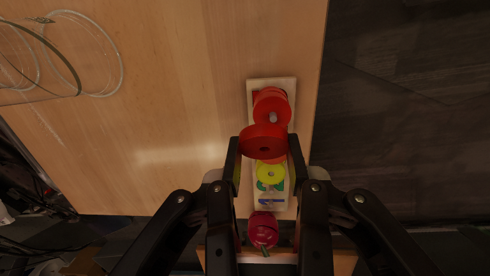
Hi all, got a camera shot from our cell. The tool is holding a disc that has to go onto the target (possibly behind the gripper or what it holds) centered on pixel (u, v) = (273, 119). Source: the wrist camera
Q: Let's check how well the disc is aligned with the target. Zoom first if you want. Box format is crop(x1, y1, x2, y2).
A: crop(220, 90, 320, 190)
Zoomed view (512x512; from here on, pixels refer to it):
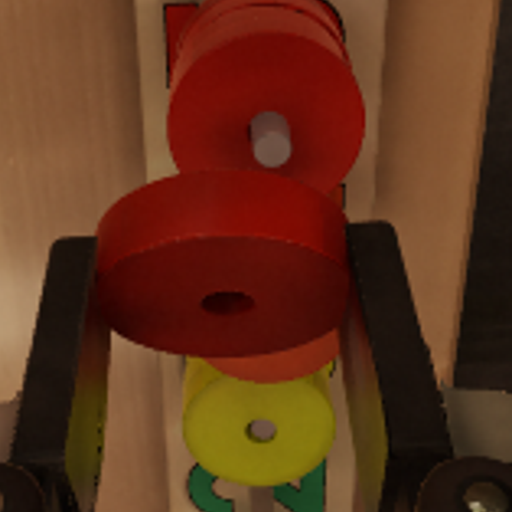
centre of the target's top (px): (272, 150)
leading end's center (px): (221, 242)
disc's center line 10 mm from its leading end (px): (222, 303)
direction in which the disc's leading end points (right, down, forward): [0.03, -0.86, 0.51]
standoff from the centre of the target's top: 34 mm
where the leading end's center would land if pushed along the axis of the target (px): (219, 150)
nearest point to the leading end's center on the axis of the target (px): (286, 243)

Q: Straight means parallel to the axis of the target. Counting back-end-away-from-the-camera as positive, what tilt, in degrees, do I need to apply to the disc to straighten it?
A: -30 degrees

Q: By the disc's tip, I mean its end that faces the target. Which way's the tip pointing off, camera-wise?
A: Toward the camera.

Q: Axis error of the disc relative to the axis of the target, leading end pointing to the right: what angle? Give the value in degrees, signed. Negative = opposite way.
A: 2

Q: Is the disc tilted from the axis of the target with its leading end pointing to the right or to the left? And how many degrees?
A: 2° right
